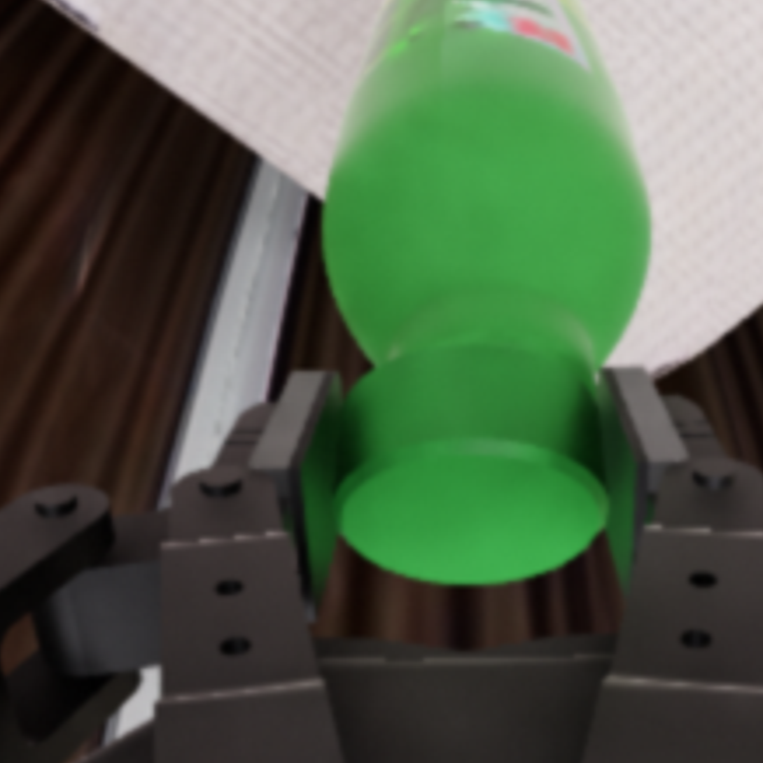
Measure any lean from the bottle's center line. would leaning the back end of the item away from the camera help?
no

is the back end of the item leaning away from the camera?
yes

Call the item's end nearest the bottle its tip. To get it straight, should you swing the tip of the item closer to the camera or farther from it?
farther

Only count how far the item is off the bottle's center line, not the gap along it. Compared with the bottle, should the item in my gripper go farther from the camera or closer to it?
It should go farther from the camera.

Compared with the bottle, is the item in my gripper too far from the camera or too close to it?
It's too close to the camera.

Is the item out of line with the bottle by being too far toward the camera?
Yes

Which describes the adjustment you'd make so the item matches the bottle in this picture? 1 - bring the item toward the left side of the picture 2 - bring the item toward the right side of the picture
2
